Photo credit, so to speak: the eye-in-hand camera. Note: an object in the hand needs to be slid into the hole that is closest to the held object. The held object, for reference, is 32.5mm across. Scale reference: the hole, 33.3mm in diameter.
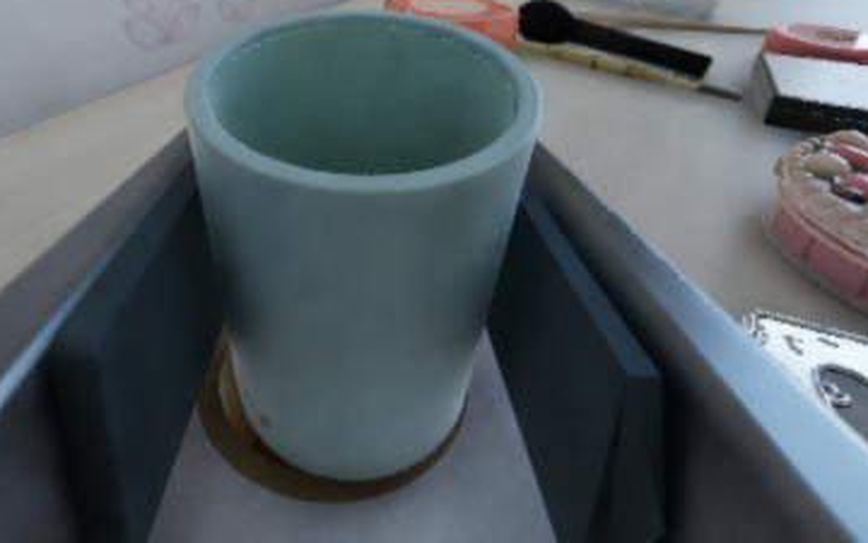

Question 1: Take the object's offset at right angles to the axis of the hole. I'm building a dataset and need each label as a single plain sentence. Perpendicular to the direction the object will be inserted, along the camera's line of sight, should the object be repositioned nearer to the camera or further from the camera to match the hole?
It should be repositioned further from the camera.

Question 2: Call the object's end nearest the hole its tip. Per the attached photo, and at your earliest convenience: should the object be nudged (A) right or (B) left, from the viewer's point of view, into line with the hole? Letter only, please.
B

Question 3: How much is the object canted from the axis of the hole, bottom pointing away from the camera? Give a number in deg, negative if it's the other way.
9

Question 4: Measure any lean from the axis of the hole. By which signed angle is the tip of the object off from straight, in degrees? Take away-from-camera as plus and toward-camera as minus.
+9°
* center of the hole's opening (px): (332, 367)
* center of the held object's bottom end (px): (351, 366)
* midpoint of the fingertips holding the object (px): (355, 204)
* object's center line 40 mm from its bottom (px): (359, 143)
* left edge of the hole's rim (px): (222, 365)
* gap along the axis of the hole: 3 mm
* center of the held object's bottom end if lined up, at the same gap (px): (332, 355)
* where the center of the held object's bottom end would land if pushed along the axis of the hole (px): (350, 378)
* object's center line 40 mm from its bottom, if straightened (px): (357, 113)
